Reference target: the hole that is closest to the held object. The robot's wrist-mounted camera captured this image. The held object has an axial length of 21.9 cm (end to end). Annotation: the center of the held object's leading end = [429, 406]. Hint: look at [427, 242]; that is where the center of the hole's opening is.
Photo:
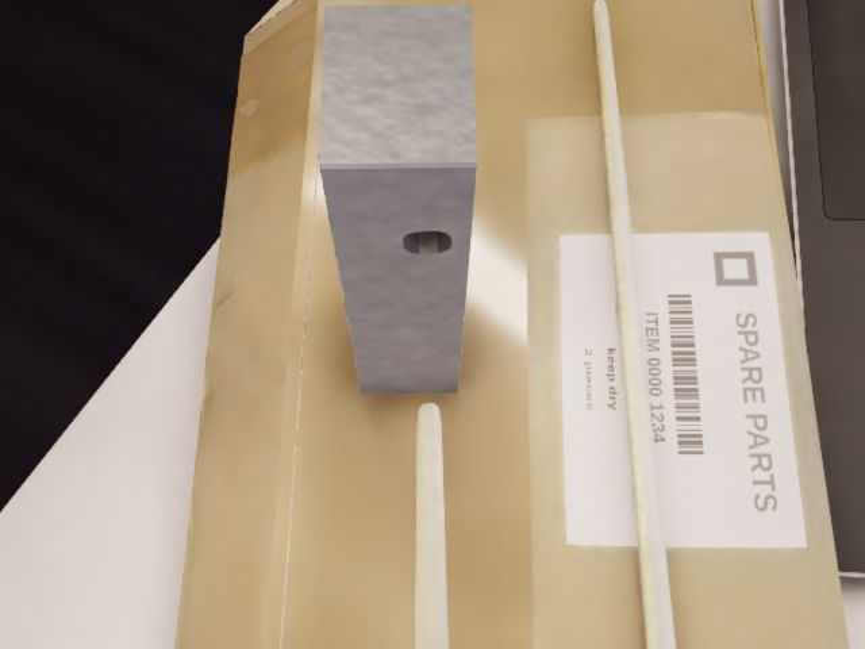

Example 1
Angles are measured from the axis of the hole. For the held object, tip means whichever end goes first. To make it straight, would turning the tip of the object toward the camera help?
Yes

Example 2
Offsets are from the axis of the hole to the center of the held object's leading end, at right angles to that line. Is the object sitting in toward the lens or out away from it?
in

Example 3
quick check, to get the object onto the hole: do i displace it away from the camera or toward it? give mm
away from the camera, 1.8 mm

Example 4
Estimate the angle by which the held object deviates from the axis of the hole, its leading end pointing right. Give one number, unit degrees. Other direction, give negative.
0.2
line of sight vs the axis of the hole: 61.3 degrees
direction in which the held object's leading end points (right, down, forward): [-0.01, -0.78, 0.63]
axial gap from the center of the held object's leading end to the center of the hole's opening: 0.0292 m
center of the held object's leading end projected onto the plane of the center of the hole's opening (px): [426, 237]
